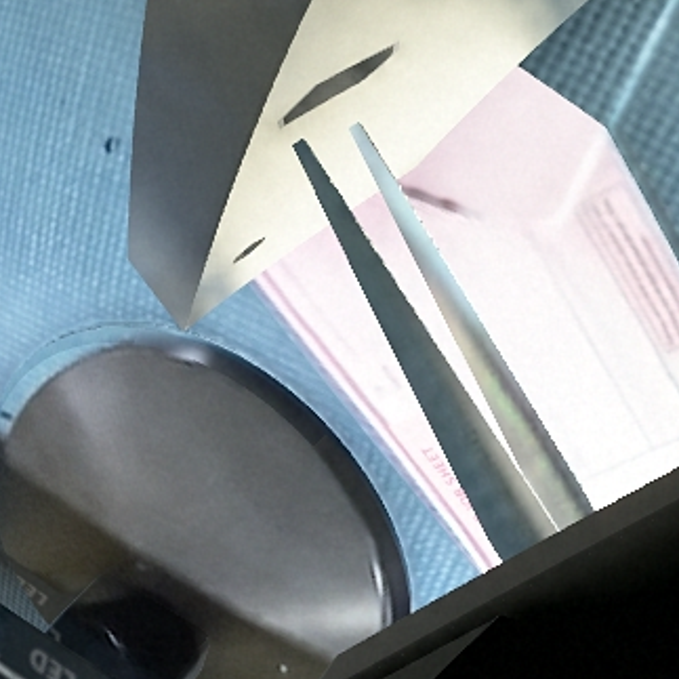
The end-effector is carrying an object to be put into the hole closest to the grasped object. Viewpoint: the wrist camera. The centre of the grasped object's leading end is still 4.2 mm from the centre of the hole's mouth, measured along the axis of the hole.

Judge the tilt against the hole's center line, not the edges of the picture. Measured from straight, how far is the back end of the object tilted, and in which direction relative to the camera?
15°, toward the camera
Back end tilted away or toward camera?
toward
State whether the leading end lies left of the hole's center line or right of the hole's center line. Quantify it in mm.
Left, 4.6 mm
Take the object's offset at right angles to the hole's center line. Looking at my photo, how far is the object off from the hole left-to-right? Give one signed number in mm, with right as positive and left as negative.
-4.6 mm
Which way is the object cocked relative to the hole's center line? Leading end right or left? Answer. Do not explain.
Right
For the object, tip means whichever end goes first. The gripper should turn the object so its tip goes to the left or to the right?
So the tip goes to the left.
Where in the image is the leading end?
(326, 132)
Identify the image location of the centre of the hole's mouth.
(339, 83)
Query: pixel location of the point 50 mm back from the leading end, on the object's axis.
(535, 494)
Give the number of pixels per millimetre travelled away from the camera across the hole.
2.0
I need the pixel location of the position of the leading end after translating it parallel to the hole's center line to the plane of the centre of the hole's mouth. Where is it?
(306, 106)
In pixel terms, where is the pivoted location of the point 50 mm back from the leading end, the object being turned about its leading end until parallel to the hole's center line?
(565, 456)
